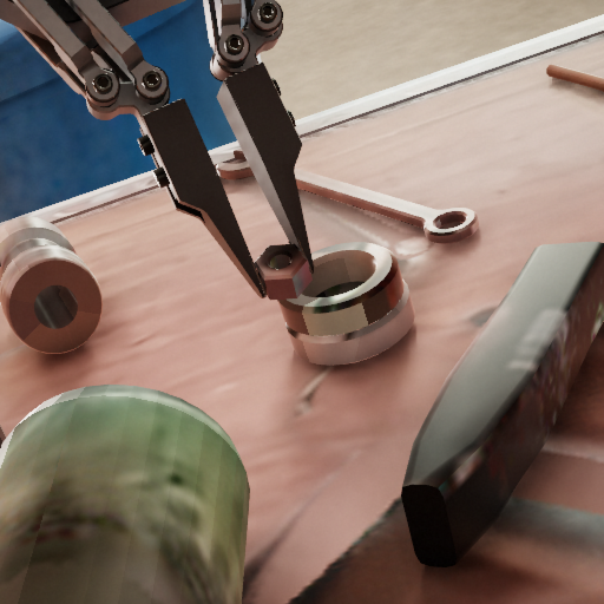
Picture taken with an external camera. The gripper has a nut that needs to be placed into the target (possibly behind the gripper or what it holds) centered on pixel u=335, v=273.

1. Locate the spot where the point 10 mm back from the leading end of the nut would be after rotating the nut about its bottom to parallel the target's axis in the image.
(276, 254)
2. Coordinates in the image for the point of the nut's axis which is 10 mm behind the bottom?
(279, 259)
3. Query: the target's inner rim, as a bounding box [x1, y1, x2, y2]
[294, 250, 375, 297]
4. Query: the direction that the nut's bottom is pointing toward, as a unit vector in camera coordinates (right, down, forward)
[0.17, 0.67, 0.72]
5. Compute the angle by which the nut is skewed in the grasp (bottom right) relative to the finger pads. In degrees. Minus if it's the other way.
0
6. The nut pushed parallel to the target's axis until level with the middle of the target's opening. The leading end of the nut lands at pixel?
(291, 298)
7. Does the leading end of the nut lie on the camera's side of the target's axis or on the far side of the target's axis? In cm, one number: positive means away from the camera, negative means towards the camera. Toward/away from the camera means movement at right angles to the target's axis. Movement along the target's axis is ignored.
-0.67
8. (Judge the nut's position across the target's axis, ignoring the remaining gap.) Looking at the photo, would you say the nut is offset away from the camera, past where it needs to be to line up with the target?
No
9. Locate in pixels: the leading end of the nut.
(286, 283)
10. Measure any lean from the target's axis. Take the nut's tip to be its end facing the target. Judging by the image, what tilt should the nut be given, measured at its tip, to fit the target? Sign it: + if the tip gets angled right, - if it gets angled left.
3°
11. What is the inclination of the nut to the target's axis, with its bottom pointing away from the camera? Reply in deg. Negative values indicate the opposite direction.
16
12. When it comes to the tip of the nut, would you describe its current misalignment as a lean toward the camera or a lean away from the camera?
Away
